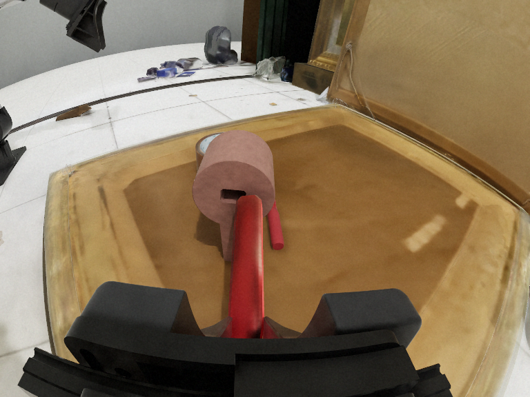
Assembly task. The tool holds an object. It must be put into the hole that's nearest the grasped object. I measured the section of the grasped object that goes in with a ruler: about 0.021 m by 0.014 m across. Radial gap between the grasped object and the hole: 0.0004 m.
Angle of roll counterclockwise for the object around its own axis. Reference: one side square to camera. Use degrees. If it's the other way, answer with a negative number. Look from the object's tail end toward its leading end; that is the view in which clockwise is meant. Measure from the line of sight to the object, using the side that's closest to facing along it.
10
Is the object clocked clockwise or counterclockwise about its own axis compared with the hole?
Counterclockwise
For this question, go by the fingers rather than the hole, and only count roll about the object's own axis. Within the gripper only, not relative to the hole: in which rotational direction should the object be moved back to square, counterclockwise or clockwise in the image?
Clockwise
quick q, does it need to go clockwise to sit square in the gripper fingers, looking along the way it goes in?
yes
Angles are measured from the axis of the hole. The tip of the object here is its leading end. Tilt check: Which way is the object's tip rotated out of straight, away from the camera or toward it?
The tip is rotated 7° toward the camera.
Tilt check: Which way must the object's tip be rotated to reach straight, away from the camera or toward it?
The tip must be rotated 7° away from the camera.
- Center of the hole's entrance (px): [233, 196]
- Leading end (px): [249, 199]
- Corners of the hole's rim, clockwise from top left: [220, 188], [246, 191], [245, 204], [220, 202]
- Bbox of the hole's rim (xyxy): [220, 188, 246, 204]
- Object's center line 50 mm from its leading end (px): [247, 249]
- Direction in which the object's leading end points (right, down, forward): [-0.01, -0.70, 0.71]
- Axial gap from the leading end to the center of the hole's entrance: 2.3 mm
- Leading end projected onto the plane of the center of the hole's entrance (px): [249, 197]
